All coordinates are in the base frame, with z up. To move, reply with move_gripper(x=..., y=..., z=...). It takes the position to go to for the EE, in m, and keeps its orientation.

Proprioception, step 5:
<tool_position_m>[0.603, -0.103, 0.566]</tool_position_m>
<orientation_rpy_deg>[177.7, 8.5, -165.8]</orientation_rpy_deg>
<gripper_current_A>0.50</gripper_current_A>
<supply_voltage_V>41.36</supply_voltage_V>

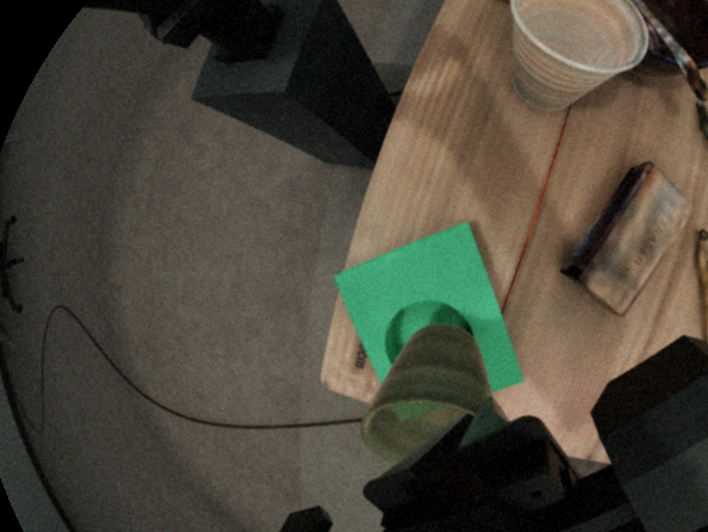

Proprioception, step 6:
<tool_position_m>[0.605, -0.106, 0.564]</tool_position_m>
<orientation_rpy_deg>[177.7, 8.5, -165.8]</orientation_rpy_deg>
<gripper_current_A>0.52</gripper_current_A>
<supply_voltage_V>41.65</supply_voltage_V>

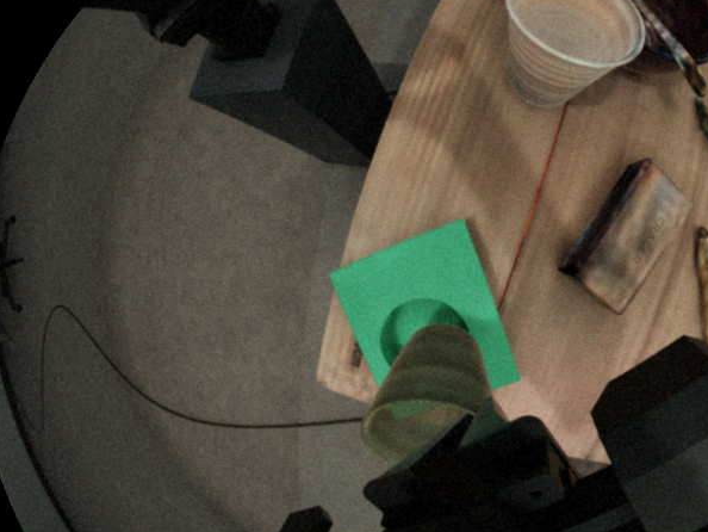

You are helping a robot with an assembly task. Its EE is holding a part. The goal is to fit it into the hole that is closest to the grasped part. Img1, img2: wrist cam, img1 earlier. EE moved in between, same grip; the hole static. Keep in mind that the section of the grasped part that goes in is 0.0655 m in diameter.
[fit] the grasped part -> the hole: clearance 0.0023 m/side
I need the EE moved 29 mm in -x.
move_gripper(x=0.576, y=-0.106, z=0.564)
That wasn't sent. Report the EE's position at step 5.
[0.603, -0.103, 0.566]
